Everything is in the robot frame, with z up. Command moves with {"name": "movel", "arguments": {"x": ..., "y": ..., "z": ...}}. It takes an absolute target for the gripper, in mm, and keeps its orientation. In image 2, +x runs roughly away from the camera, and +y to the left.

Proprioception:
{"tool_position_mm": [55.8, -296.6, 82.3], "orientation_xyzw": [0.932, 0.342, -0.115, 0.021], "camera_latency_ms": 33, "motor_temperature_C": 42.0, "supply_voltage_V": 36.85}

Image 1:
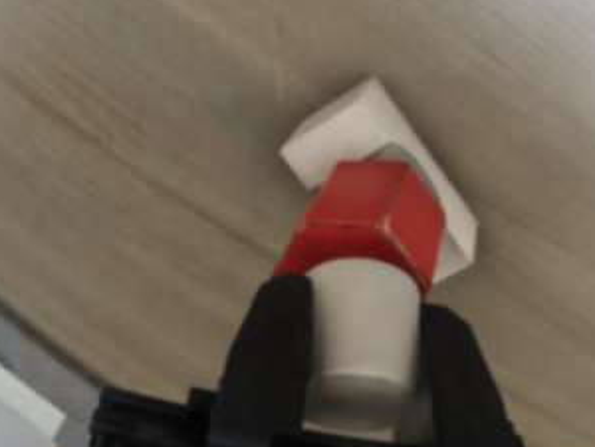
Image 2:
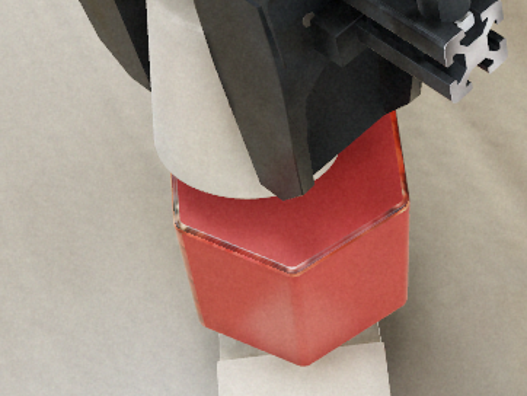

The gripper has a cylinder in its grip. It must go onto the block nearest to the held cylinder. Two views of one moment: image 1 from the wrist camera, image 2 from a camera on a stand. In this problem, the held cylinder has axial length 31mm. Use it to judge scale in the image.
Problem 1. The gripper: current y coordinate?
-296.6

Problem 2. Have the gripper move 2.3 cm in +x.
{"name": "movel", "arguments": {"x": 78.8, "y": -296.6, "z": 82.3}}

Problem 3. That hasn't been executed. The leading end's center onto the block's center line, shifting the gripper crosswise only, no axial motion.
{"name": "movel", "arguments": {"x": 56.0, "y": -302.2, "z": 82.3}}
